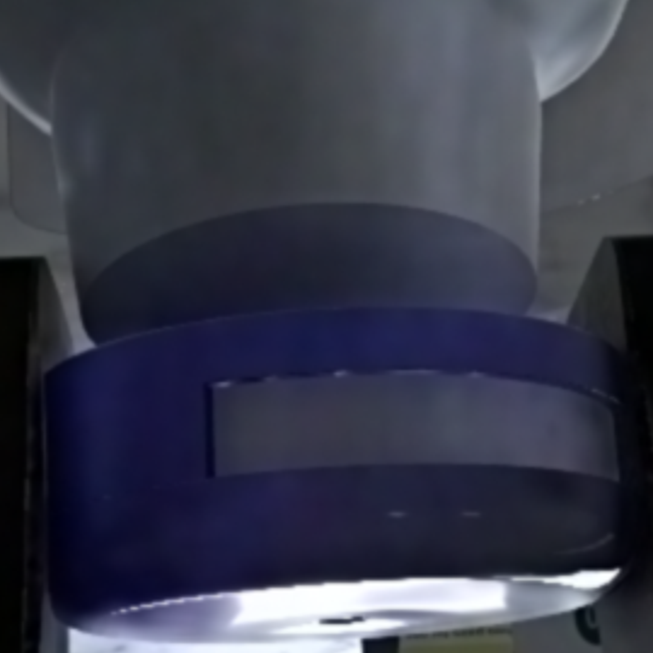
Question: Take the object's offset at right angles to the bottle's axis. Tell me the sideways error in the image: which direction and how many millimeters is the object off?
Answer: Right, 1.0 mm
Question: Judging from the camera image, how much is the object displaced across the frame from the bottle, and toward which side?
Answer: 1.0 mm toward the right
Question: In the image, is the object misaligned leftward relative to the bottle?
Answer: No
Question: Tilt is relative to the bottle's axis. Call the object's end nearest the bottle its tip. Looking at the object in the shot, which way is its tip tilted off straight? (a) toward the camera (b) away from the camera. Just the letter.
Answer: a
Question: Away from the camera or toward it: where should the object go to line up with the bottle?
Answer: Toward it
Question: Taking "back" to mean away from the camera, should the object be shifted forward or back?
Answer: forward
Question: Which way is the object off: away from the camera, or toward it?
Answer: away
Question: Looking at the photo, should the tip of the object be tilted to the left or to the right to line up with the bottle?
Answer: To the left.
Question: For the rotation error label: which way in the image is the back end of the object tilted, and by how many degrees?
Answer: Left, 2°
